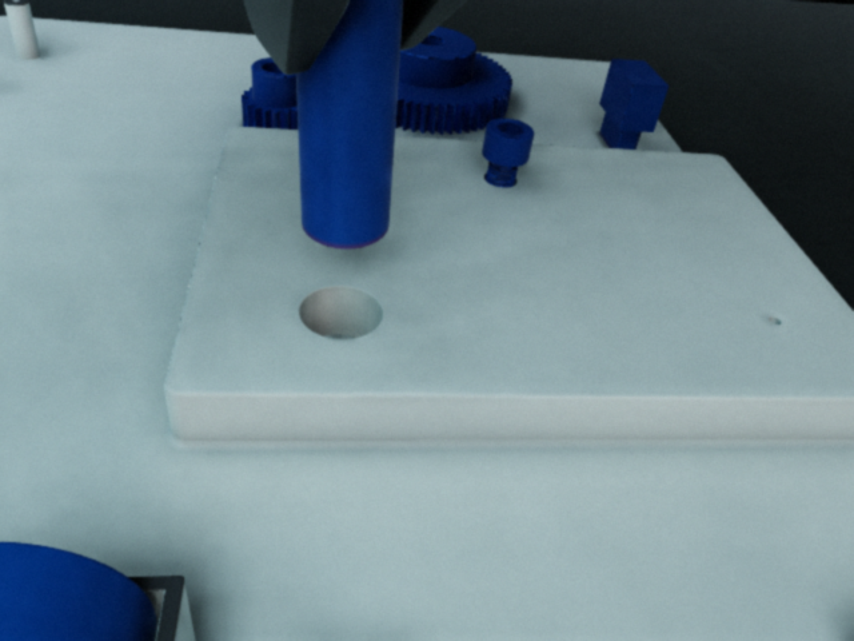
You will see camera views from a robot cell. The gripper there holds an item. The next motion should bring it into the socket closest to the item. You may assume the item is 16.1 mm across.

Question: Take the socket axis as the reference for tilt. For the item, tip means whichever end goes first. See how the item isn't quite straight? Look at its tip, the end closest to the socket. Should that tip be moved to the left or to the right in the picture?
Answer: Left
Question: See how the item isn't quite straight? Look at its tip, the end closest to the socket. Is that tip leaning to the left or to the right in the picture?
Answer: Right
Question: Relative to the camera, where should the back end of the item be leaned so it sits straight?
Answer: Away from the camera
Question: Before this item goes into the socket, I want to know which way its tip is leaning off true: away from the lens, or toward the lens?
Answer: Away from the lens
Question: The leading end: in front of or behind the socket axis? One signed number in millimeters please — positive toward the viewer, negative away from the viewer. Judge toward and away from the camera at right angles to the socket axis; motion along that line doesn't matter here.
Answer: 0
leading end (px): [345, 224]
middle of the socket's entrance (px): [341, 311]
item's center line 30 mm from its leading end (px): [347, 68]
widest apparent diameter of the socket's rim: 83 px
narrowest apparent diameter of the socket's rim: 52 px
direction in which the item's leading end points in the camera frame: [-0.09, 0.73, 0.68]
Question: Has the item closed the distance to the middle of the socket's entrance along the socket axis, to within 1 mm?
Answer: no
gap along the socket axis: 21 mm
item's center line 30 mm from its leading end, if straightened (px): [352, 64]
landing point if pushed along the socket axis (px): [341, 312]
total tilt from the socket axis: 4°
